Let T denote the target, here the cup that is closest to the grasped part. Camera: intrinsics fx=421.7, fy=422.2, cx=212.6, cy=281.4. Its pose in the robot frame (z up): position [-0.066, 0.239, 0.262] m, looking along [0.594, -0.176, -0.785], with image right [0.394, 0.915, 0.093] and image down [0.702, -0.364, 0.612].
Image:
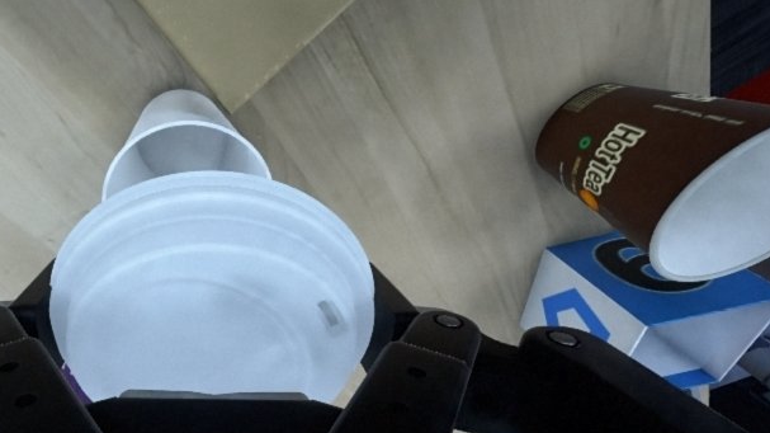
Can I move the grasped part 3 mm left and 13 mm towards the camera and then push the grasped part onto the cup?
Not yet. That move goes the wrong way. Swing the grasped part's tail end 6 deg right, pivoting on its leading end. Shift the grasped part 3 mm left and 13 mm away from the camera. Then guide it straight on.

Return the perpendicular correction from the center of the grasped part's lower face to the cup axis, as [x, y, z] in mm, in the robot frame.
[11.6, -7.0, 0.0]

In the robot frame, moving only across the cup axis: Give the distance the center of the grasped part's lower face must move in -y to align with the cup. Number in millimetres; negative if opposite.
7

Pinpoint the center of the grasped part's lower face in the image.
[211, 321]

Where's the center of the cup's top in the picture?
[189, 207]

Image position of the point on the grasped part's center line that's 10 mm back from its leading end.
[211, 349]

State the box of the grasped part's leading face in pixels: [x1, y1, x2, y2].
[50, 170, 374, 416]

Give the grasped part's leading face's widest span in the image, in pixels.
325

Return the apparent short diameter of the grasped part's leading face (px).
245

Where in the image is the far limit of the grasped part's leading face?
[221, 416]

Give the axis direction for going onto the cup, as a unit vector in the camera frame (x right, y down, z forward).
[-0.09, -0.61, 0.79]

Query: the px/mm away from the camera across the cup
2.0

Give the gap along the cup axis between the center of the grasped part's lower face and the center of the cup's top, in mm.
88

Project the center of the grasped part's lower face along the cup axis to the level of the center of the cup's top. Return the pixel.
[193, 179]

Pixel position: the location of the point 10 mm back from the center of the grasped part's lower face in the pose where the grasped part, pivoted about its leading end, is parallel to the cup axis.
[215, 349]
